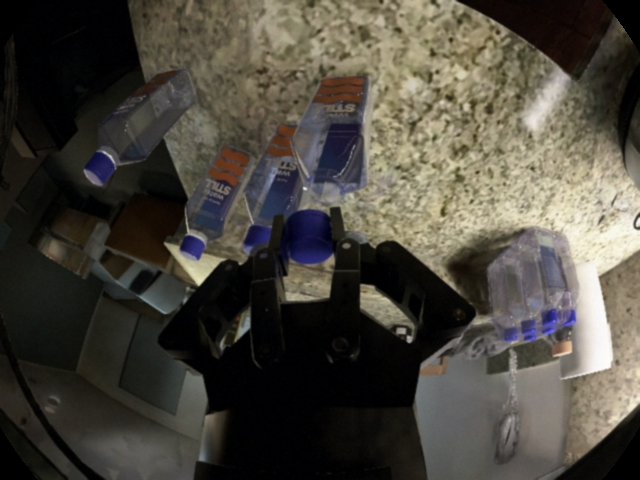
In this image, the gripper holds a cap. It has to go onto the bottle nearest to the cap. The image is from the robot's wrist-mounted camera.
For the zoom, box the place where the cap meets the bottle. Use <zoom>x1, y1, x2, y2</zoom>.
<zoom>260, 170, 360, 270</zoom>
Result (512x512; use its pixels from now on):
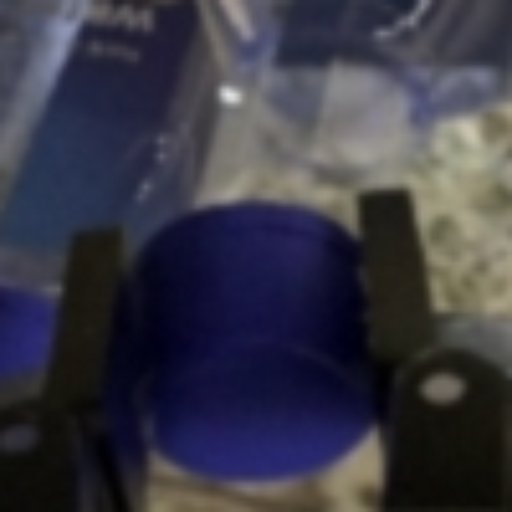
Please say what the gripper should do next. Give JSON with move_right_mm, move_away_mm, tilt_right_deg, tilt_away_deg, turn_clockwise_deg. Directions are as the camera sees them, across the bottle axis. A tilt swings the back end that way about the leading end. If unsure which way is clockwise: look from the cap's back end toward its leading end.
{"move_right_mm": 4.3, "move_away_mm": 1.2, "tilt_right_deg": -13, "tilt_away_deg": 7, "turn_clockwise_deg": 0}
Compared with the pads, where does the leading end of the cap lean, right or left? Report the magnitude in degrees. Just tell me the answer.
Right, 1°
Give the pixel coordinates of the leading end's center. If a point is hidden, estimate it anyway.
[250, 282]
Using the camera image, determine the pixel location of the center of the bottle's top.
[299, 219]
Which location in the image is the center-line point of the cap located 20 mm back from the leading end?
[256, 410]
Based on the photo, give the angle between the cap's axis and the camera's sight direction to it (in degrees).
51°
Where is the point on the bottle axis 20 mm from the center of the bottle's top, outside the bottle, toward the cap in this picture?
[269, 340]
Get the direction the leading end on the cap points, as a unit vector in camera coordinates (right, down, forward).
[-0.06, -0.81, 0.58]
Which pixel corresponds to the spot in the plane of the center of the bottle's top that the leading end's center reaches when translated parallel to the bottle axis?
[270, 206]
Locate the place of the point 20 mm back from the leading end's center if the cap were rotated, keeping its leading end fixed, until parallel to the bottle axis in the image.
[216, 414]
